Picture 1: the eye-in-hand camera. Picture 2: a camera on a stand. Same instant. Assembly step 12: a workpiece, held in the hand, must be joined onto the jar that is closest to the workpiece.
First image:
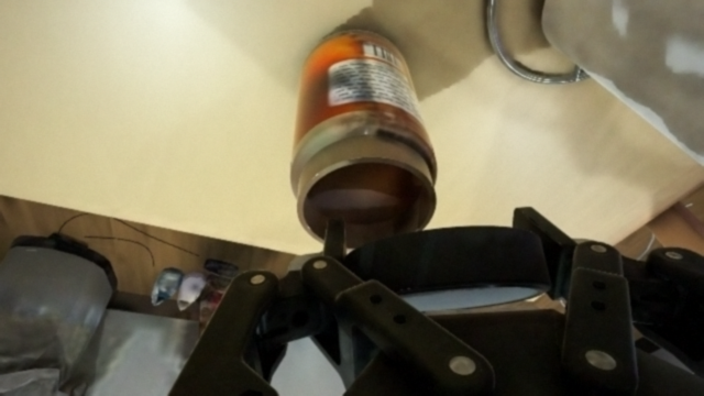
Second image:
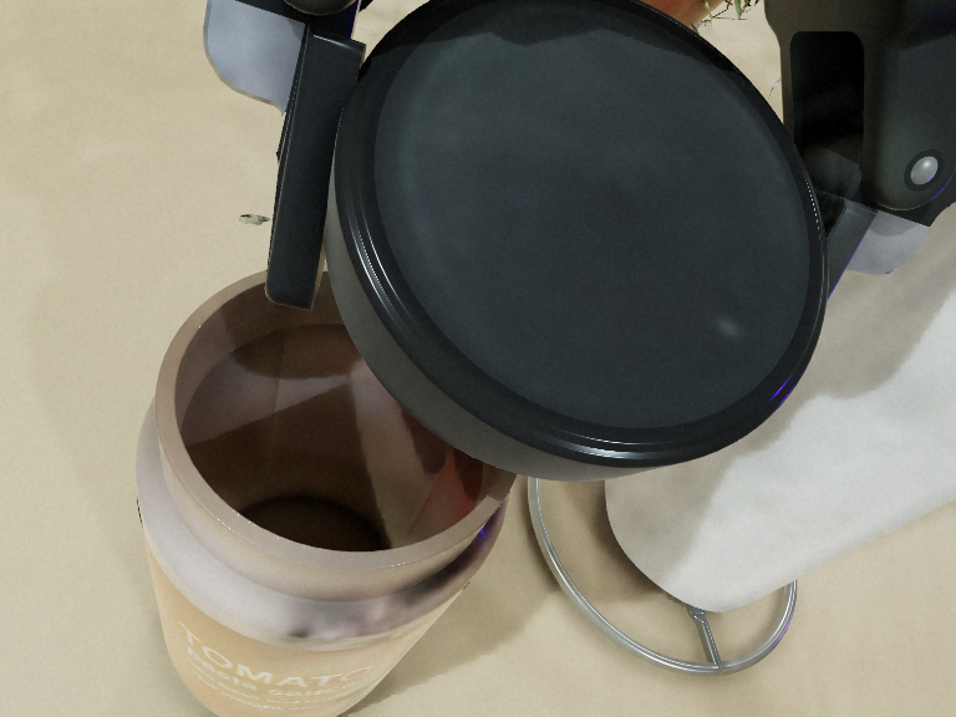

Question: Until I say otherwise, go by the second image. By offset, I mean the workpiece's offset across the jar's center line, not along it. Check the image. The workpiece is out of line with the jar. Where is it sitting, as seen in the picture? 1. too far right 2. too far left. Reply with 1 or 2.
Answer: 1

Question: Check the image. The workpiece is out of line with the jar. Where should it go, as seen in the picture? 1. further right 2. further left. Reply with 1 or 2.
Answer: 2

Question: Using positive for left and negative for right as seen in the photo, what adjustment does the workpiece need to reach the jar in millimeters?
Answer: +21.8 mm

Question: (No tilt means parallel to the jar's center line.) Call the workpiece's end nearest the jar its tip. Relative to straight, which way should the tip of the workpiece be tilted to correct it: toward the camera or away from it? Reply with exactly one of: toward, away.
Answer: toward

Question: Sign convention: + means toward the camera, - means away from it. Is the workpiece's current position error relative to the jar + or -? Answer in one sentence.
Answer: The error is -.

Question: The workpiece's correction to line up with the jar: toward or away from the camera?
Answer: Toward
